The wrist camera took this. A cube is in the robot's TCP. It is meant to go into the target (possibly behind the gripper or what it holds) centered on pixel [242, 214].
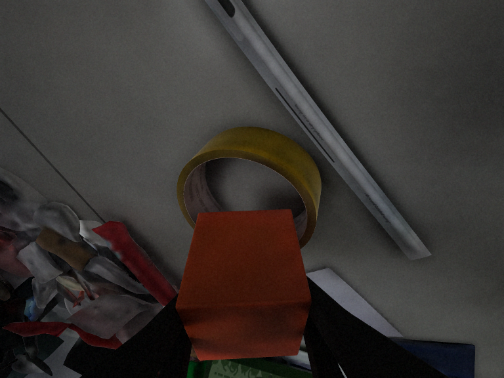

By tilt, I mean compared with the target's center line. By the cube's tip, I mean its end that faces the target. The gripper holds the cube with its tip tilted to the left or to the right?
The tip is tilted to the left.
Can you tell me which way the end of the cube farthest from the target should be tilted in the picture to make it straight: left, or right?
Left
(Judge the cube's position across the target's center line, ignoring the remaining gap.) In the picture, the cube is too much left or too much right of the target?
Too much right
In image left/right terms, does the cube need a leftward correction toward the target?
Yes
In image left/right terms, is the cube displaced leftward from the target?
No
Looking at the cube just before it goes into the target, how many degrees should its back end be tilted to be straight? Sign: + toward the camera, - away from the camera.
-6.3°
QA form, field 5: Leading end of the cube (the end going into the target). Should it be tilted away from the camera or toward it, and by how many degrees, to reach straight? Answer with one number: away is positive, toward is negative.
-6.3°
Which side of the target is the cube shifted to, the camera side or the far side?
The far side, 7.8 mm.
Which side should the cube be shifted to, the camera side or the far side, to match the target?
The camera side, 7.8 mm.
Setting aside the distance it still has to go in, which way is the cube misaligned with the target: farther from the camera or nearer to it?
Farther
